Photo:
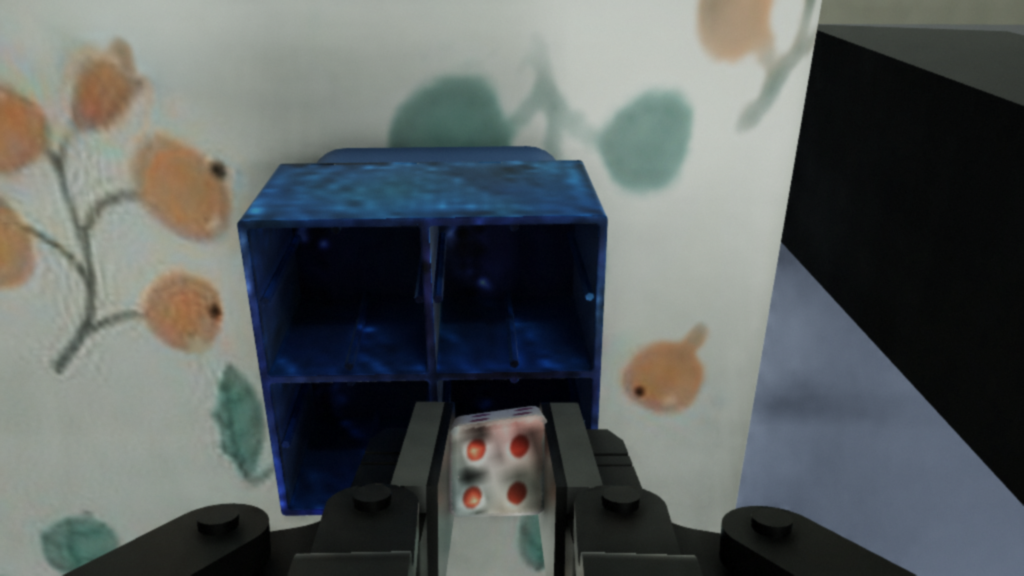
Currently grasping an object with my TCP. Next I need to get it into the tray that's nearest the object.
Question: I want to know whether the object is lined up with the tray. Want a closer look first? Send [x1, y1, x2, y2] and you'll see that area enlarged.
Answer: [320, 220, 650, 550]
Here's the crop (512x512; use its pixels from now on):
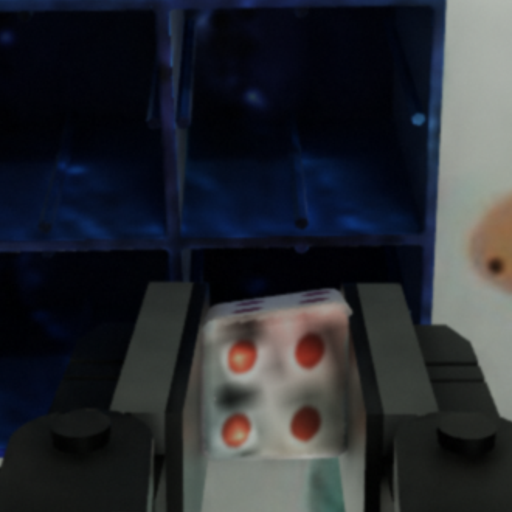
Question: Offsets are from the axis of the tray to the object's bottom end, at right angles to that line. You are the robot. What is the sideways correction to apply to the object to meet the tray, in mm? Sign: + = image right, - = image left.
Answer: +3.3 mm
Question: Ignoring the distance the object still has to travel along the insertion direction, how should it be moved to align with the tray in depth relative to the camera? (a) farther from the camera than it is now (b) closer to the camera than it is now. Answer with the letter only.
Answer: a
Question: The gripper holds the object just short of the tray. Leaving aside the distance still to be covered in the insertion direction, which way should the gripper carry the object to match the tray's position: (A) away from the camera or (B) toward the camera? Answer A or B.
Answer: A
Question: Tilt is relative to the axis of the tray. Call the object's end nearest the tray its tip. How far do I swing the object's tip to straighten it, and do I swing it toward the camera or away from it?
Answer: 26°, toward the camera
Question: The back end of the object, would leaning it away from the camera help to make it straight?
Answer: Yes
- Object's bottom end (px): (275, 360)
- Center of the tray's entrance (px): (302, 349)
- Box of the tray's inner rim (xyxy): [180, 244, 424, 447]
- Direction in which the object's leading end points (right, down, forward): [-0.02, 0.04, 1.00]
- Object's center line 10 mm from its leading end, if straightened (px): (278, 412)
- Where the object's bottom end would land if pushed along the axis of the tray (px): (273, 329)
